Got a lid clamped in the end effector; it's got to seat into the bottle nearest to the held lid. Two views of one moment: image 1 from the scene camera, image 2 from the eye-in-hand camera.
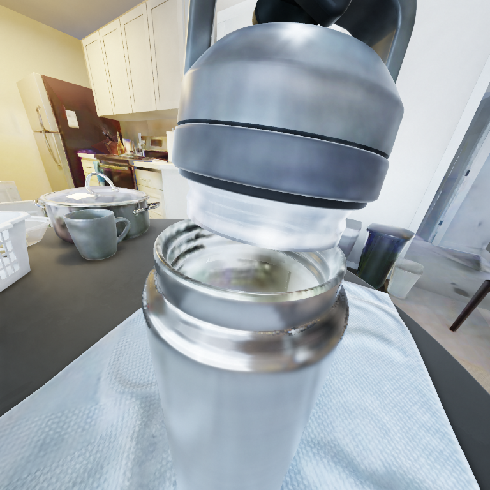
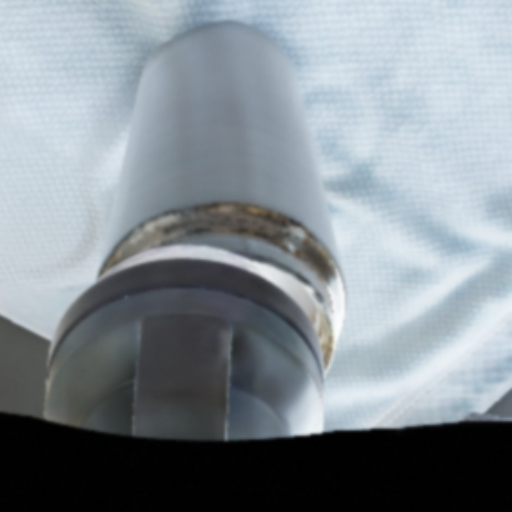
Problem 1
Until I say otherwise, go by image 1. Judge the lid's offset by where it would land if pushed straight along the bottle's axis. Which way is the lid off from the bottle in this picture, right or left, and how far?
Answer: Right, 4.2 mm
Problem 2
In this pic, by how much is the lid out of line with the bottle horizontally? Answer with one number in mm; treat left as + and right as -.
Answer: -4.2 mm
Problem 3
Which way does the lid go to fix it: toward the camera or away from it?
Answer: Toward the camera, 12.4 mm.
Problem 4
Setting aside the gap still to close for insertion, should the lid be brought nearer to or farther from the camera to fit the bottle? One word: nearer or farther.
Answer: nearer
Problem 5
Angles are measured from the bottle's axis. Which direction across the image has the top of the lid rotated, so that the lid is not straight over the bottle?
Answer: Right
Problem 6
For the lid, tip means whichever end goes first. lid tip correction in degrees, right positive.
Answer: 5
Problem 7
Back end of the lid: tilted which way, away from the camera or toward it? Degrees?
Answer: Away from the camera, 2°
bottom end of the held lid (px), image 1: [262, 219]
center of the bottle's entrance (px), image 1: [250, 237]
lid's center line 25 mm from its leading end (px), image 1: [274, 161]
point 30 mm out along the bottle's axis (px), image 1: [258, 158]
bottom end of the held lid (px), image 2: [187, 339]
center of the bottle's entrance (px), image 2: [220, 348]
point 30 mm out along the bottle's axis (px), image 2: [220, 416]
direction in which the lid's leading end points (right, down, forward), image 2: [0.02, -0.43, 0.90]
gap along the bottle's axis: 4.7 mm
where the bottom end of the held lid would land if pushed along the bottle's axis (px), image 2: [187, 329]
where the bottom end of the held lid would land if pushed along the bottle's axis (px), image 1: [261, 228]
